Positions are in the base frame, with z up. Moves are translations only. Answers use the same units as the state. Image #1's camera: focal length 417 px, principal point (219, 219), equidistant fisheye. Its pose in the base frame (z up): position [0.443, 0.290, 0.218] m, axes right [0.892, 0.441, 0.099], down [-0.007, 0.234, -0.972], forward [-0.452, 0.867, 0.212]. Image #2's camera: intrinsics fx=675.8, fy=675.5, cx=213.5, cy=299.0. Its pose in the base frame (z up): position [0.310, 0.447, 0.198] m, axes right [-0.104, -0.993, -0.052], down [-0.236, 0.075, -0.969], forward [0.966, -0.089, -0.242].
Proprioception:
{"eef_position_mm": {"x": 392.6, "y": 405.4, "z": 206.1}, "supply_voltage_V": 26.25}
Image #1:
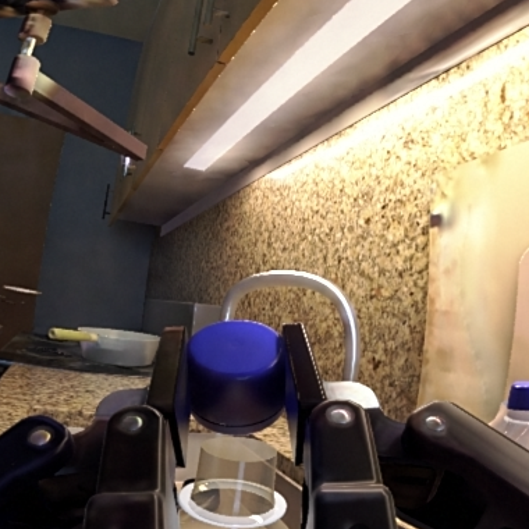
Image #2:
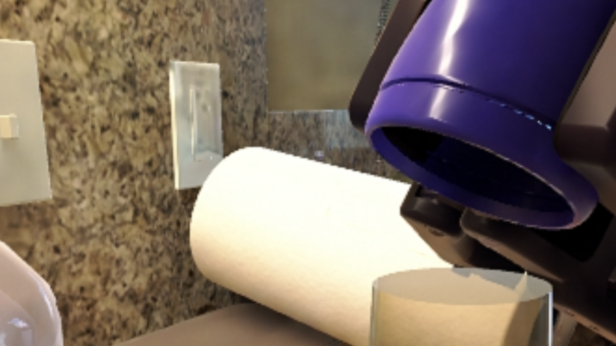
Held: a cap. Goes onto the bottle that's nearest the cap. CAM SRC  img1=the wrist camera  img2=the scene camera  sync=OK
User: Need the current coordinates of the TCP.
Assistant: {"x": 392.6, "y": 405.4, "z": 206.1}
